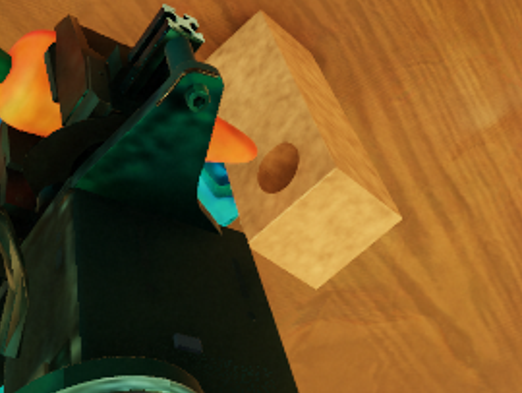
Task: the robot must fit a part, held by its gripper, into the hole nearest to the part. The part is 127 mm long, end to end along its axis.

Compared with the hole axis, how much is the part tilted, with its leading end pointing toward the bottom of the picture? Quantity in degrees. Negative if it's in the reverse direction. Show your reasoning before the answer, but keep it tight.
Leading end at (255, 153)
50 mm back along its center line: (138, 112)
If it were straight, that would be at (152, 78)
The difference has a component of 35.0 px toward the bottom of the picture
At about 3.28 px/mm, that's 35.0 / 3.28 = 10.7 mm
Its rear end leans asin(10.7 / 50) = 12° that way, so its leading end points toward the top of the picture
Answer: -12

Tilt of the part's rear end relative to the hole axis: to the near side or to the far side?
near side

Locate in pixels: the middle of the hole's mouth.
(278, 167)

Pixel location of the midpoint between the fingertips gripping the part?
(67, 71)

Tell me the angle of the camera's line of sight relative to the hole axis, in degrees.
50

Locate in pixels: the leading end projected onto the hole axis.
(259, 154)

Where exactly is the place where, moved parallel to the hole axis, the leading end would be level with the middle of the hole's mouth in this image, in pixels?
(273, 166)

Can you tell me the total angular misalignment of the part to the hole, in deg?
13
